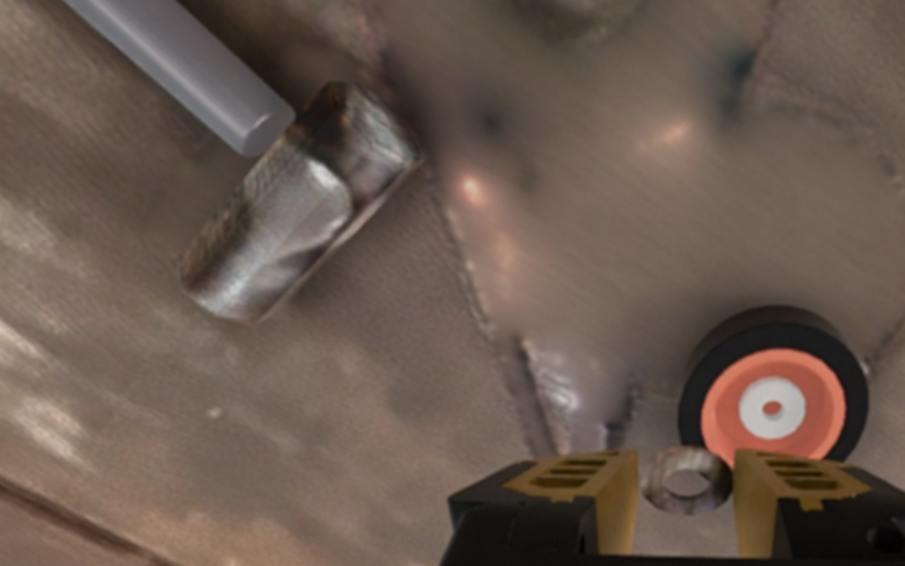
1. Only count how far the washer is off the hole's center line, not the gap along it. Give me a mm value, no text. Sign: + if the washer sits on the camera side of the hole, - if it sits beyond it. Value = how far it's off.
12.5

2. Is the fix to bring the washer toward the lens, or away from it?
Away from the lens, 12.5 mm.

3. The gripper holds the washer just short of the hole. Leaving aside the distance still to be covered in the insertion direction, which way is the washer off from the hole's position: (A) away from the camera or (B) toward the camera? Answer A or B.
B

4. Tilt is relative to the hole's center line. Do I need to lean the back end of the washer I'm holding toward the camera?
Yes.

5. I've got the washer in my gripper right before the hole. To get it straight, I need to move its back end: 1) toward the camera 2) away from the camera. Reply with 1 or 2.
1

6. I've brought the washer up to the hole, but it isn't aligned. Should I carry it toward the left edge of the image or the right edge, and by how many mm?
The right edge, 28.9 mm

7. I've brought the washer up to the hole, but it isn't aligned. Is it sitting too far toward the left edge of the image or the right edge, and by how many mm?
The left edge, 28.9 mm
